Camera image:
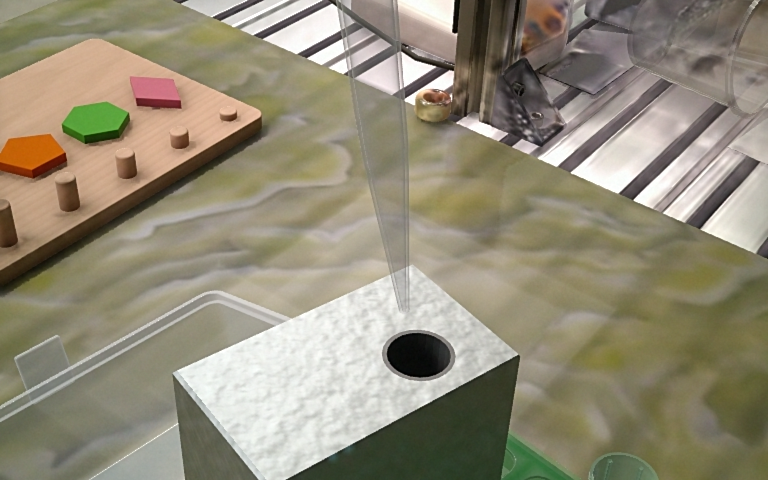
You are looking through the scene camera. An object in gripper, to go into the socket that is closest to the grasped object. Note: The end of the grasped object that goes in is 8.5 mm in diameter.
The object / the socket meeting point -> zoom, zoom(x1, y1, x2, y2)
zoom(250, 150, 500, 400)
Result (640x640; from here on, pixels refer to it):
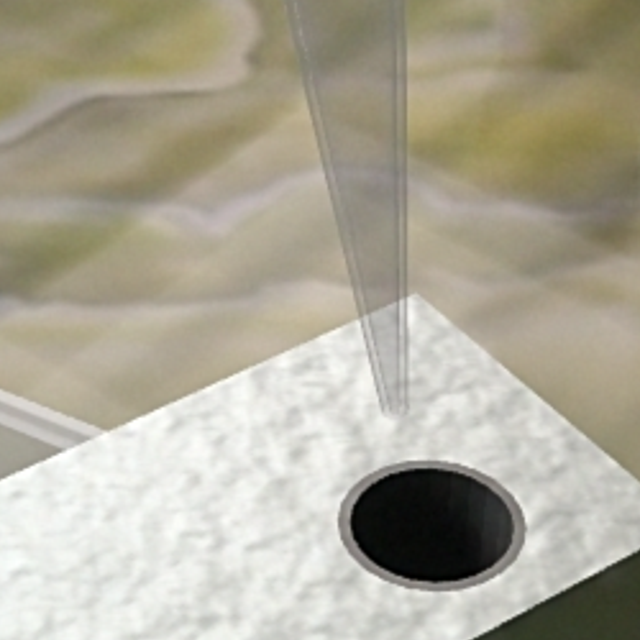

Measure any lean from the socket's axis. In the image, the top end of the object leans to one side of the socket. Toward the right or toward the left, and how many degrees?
Toward the left, 8°

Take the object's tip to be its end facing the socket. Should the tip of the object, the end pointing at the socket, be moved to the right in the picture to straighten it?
No

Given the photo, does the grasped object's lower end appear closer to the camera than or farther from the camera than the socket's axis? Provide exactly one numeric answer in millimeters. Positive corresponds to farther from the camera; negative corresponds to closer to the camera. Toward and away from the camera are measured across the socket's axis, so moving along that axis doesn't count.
1.9

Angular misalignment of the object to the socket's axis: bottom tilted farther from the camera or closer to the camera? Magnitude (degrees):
3° closer

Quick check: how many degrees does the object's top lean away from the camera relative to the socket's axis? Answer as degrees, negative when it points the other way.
3

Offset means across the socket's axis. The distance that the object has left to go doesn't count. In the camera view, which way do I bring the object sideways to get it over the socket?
To the right

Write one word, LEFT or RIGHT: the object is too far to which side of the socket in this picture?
LEFT
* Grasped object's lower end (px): (395,411)
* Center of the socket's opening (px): (431,524)
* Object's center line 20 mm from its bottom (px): (368,192)
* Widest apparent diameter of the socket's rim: 165 px
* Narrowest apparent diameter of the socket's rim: 114 px
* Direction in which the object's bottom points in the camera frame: [0.11, 0.82, 0.57]

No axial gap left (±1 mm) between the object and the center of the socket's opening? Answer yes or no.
No
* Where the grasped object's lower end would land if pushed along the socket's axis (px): (389,503)
